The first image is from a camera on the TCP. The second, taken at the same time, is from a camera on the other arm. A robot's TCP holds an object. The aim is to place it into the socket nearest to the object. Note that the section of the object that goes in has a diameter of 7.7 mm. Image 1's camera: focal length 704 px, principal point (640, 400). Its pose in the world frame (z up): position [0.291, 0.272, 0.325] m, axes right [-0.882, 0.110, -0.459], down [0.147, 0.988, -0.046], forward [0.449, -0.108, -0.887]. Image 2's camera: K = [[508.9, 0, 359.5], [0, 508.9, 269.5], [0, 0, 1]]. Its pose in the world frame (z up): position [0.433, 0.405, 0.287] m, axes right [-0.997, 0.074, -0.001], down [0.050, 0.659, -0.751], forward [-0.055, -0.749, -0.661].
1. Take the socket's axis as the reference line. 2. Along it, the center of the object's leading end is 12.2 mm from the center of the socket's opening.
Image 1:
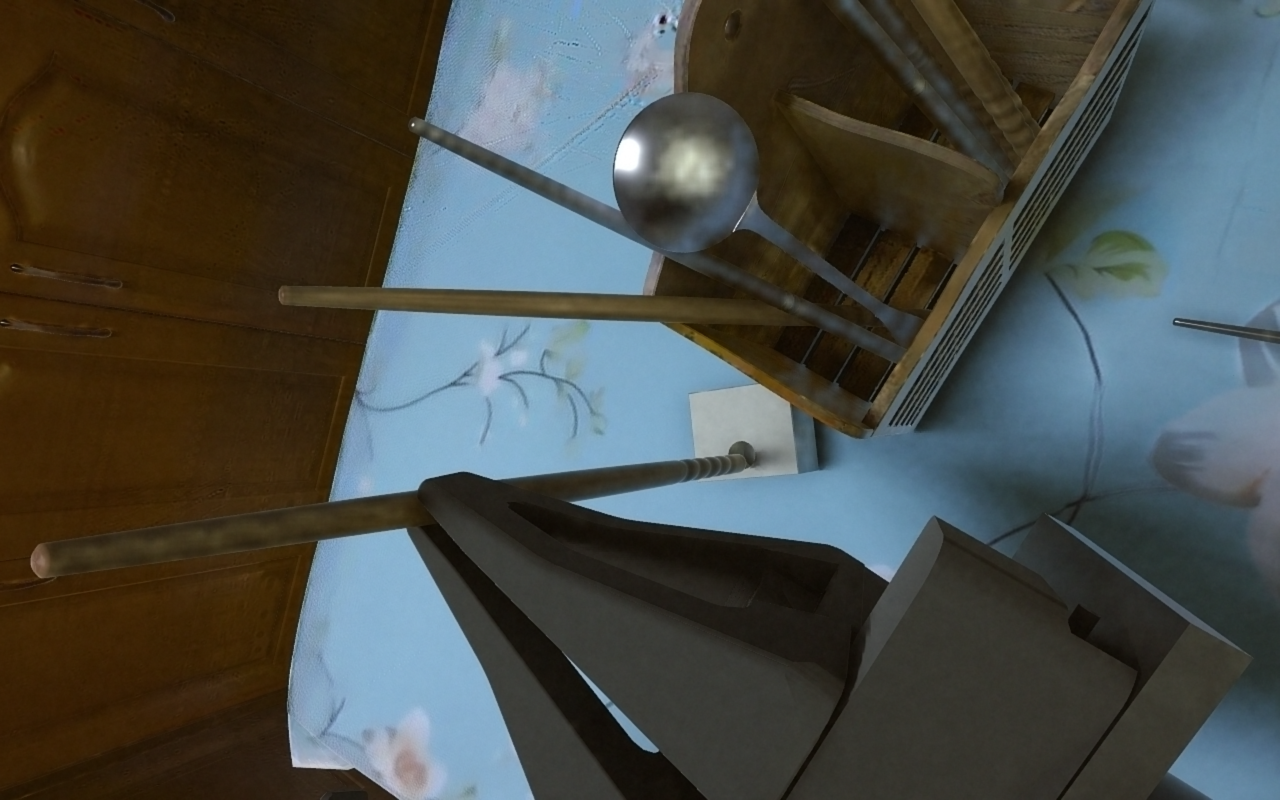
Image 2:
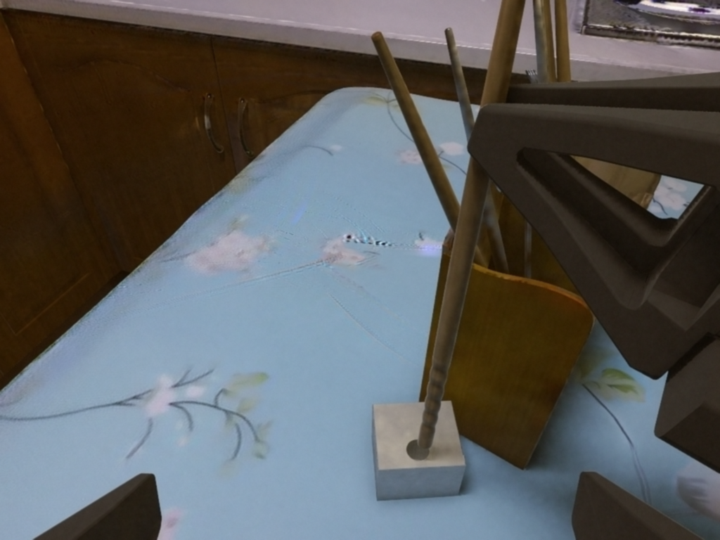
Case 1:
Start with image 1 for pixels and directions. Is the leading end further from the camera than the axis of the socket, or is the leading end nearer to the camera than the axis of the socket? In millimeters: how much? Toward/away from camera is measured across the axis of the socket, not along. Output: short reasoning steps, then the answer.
Image 1: leading end at (737, 463), socket at (741, 455)
Image 2: leading end at (424, 443), socket at (417, 449)
Let g be the gap along the axis, d the offset away from image 1's camera, and s the offset downward in image 1
s ≈ 3.2 mm
In image 1 it looks 1.8 mm out along the axis: 0.33 g + 0.94 d - 0.01 s = 1.8
In image 2 it looks 3.9 mm out along the axis: 0.5 g - 0.22 d - 0.84 s = 3.9
Solving: g = 12.2 mm, d = -2.3 mm
Answer: Nearer, 2.3 mm
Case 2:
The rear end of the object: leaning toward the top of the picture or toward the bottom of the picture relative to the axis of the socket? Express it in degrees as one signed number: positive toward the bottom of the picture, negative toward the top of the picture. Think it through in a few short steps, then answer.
Leading end at (737, 463)
50 mm back along its center line: (692, 469)
If it were straight, that would be at (689, 468)
The difference has a component of 1.5 px toward the bottom of the picture
At about 2.87 px/mm, that's 1.5 / 2.87 = 0.5 mm
Its rear end leans asin(0.5 / 50) = 1° that way, so its leading end points toward the top of the picture
Answer: 1
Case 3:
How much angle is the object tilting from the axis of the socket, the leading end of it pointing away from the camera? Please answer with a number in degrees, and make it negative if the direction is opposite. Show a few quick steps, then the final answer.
If it were straight, the object would be seen about 20° from end-on
It's seen about 19° from end-on
Its rear end leans 20 - 19 = 1° nearer to the camera, so its leading end points further from the camera
Answer: 1
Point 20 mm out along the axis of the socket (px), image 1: (725, 456)
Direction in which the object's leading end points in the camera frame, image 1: [0.44, 0.04, 0.90]
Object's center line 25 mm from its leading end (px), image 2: (430, 416)
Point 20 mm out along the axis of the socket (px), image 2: (420, 429)
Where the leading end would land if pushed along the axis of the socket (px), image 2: (422, 455)
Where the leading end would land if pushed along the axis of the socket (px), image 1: (747, 462)
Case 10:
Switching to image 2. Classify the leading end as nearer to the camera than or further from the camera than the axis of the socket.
Nearer
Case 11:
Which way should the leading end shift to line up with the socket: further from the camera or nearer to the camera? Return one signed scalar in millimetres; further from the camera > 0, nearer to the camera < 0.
2.5
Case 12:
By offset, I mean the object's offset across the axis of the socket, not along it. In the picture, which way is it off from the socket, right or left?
right
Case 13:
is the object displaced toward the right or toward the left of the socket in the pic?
toward the right
